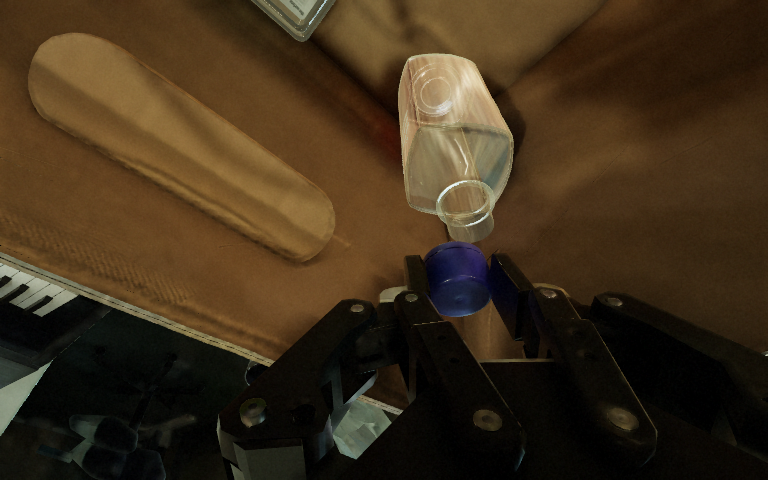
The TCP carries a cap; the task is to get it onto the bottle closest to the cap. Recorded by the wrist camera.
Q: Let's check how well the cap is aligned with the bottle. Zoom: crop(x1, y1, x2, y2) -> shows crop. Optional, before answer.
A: crop(360, 170, 530, 340)
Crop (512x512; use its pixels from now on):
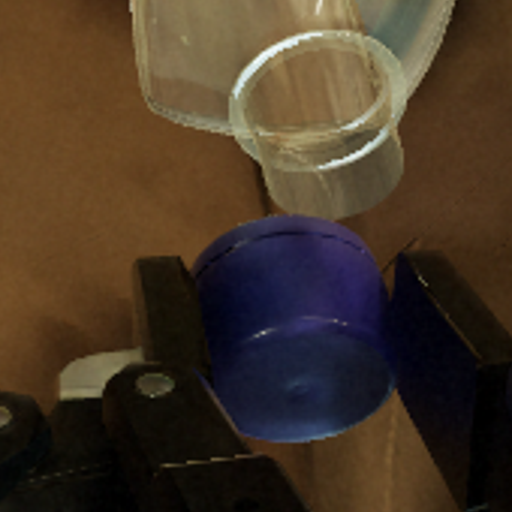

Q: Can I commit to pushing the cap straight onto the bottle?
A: No. Move the cap 12 mm right. Then slide it straight on.
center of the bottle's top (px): [334, 173]
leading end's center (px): [279, 279]
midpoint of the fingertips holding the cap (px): [288, 306]
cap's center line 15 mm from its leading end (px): [294, 353]
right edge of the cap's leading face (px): [375, 259]
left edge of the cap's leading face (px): [187, 298]
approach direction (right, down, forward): [-0.01, -0.69, 0.72]
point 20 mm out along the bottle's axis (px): [357, 258]
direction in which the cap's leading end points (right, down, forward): [-0.01, -0.69, 0.73]

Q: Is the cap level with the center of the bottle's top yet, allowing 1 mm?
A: no
